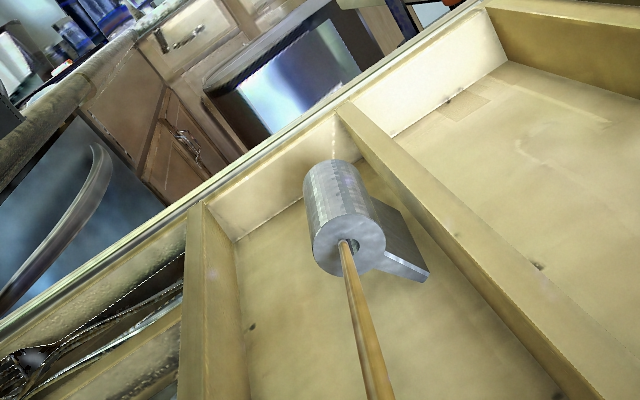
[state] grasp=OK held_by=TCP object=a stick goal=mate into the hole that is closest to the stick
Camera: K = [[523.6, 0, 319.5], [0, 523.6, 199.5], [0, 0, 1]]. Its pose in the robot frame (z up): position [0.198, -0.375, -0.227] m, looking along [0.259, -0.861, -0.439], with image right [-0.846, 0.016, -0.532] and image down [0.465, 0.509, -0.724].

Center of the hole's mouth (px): (349,247)
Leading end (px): (342,243)
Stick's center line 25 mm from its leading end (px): (353,288)
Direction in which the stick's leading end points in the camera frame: [-0.09, -0.45, 0.89]
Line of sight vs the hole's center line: 34°
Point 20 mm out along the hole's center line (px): (359,282)
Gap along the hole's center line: 0.26 cm
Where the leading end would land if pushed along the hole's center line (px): (341,239)
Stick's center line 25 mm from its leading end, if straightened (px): (354,289)
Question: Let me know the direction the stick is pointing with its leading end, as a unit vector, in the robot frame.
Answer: [0.10, -0.99, -0.02]
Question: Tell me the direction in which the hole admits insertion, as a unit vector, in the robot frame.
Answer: [0.10, -1.00, 0.00]
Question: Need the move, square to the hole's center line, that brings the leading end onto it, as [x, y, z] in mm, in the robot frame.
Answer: [-0.6, -0.1, -4.2]
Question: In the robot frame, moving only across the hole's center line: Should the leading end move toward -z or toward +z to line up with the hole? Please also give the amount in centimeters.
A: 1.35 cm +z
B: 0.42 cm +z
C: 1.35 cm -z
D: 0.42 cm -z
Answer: D
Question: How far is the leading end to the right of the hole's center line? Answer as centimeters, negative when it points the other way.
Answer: -0.19
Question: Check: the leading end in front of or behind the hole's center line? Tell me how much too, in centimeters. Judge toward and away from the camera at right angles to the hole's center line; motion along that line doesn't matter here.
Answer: 0.38 cm in front
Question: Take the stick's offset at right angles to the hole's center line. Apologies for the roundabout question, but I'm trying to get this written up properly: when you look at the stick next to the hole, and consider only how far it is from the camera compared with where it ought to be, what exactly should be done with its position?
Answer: Move it farther from the camera
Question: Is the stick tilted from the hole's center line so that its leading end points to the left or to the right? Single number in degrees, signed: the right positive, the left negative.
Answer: 0
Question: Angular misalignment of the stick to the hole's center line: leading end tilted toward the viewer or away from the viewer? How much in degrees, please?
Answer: 1° away
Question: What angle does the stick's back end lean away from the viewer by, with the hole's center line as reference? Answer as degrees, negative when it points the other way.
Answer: -1
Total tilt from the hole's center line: 1°
